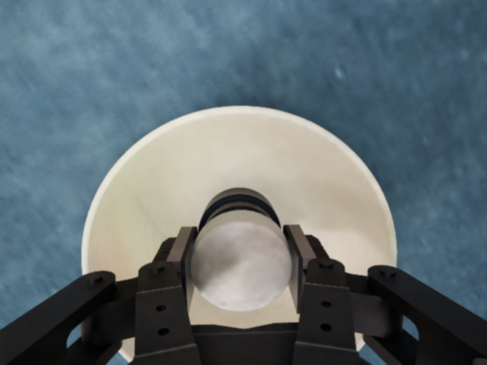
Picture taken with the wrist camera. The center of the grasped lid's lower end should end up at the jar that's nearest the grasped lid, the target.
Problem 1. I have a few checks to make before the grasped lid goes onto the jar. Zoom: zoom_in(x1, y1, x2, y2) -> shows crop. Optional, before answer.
zoom_in(170, 140, 330, 300)
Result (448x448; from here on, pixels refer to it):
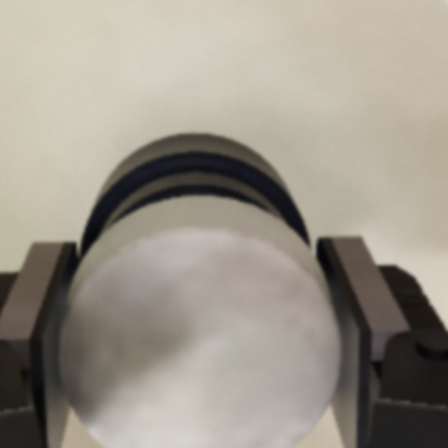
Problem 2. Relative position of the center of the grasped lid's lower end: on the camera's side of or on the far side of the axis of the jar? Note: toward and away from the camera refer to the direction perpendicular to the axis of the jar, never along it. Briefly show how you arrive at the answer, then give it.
Leading end at (199,316), jar at (196,293)
Gap along the axis ≈ 5.6 mm
Pushed straight on, it lands at (198,303)
Its miss has a component of 9.9 px away from the camera
Scale that way ≈ 6.03 px/mm
Offset = 9.9 / 6.03 = 1.6 mm
Answer: far side
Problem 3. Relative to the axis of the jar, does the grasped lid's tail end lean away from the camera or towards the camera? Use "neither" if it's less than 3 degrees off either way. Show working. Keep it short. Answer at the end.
If it were straight, the grasped lid would be seen about 22° from end-on
It's seen about 29° from end-on
Its tail end leans 29 - 22 = 7° away from the camera, so its leading end points towards the camera
Answer: away
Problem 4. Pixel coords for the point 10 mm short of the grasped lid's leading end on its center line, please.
(200,351)
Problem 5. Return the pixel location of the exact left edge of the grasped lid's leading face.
(67,323)
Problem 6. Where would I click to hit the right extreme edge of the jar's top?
(305,287)
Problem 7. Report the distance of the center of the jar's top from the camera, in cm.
15.4 cm
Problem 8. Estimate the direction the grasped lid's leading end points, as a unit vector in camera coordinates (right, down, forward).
[-0.03, -0.29, 0.96]
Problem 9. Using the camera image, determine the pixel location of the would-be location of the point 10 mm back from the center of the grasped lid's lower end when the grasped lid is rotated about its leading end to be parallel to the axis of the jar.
(200,343)
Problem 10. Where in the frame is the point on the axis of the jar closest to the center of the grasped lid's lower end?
(197,306)
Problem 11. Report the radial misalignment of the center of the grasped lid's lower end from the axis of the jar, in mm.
1.7
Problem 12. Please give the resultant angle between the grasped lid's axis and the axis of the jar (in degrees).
7
